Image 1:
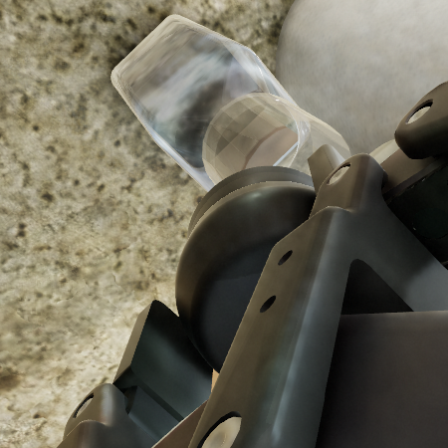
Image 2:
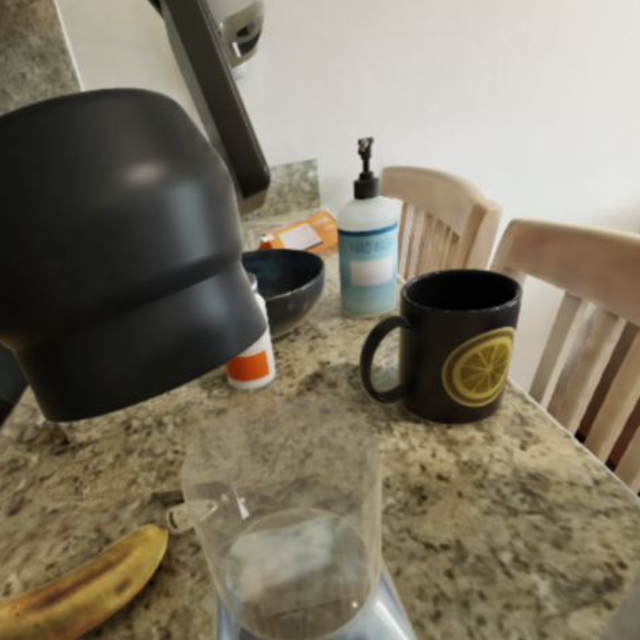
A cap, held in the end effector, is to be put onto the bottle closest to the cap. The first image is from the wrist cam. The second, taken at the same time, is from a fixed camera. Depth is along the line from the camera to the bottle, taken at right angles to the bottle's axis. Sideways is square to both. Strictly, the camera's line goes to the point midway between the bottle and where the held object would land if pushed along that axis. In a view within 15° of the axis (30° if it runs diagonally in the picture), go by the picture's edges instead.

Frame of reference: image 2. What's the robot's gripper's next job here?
Tilt the cap's tail end 8 degrees right and 15 degrees closer to the camera, pivoting on its leading end. Move the cap 19.6 mm right and 10.5 mm closer to the camera. Then guide it straight on.
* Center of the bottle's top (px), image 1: (299, 184)
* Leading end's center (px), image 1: (267, 241)
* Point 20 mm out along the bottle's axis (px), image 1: (327, 208)
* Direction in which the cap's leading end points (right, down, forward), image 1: [-0.11, -0.30, 0.95]
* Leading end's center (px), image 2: (159, 364)
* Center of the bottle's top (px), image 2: (277, 452)
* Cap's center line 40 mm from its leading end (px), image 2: (66, 159)
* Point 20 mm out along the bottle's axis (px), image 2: (263, 376)
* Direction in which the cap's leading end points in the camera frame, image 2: [0.33, 0.88, 0.33]
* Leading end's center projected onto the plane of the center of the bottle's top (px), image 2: (186, 445)
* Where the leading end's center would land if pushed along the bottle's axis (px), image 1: (240, 211)
